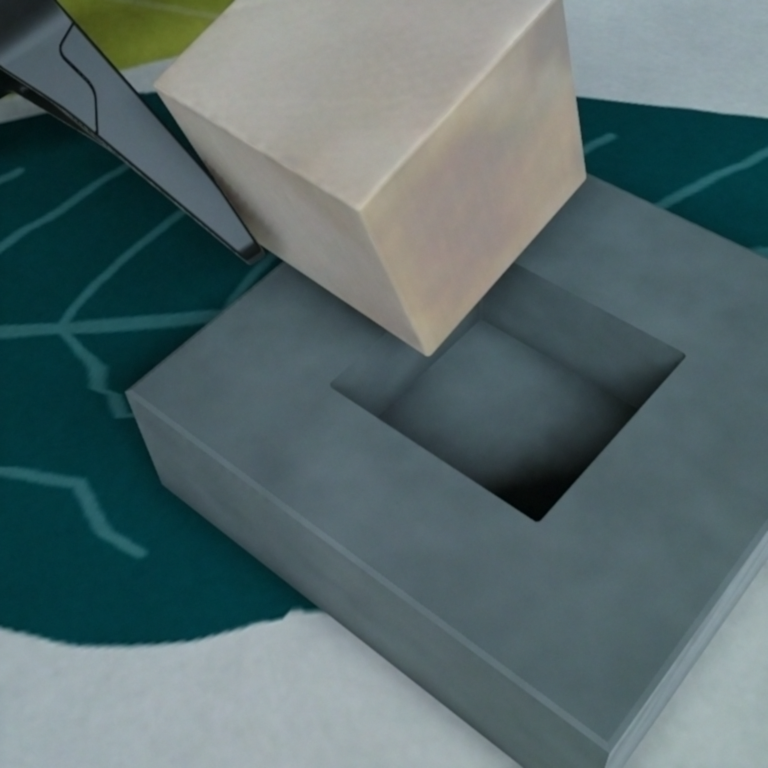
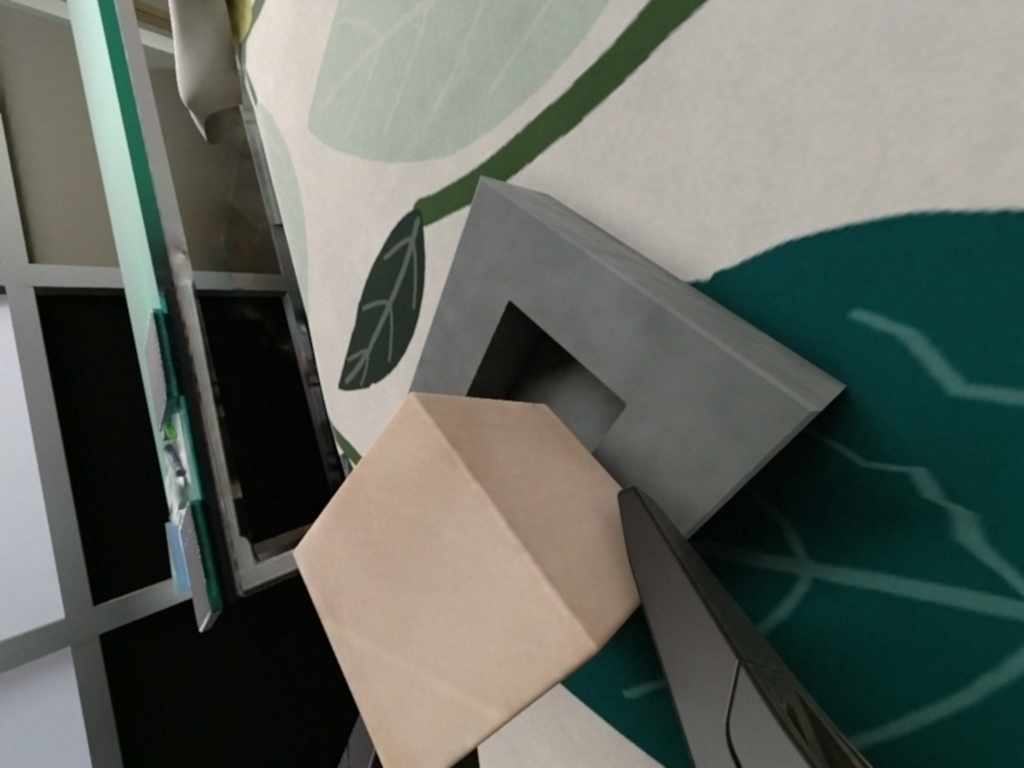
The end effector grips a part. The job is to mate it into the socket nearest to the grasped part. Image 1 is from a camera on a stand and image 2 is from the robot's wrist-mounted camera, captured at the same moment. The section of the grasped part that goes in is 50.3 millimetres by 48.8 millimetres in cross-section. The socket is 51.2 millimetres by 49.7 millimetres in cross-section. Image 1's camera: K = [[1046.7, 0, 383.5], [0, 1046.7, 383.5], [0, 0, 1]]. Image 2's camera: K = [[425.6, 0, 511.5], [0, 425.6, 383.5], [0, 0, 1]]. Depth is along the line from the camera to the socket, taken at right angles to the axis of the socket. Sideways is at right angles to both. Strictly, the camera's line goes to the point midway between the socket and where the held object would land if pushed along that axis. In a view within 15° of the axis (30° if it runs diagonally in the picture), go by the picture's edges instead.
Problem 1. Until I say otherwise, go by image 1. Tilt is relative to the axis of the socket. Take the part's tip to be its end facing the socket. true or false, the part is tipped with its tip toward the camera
false
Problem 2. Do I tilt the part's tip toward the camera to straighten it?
Yes.
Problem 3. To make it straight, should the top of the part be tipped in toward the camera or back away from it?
It should be tipped 13 degrees back away from the camera.
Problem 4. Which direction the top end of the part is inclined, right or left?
It is inclined to the left.
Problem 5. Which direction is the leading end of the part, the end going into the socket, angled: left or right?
right
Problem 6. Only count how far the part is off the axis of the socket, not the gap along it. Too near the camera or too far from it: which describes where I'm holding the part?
Too far from it.
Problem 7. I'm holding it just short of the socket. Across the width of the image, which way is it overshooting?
To the left.
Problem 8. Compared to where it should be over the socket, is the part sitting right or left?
left
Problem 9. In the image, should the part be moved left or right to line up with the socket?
Right
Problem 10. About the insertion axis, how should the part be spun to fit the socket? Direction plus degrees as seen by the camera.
CCW 3°
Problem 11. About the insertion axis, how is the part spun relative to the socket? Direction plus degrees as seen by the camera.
CW 3°
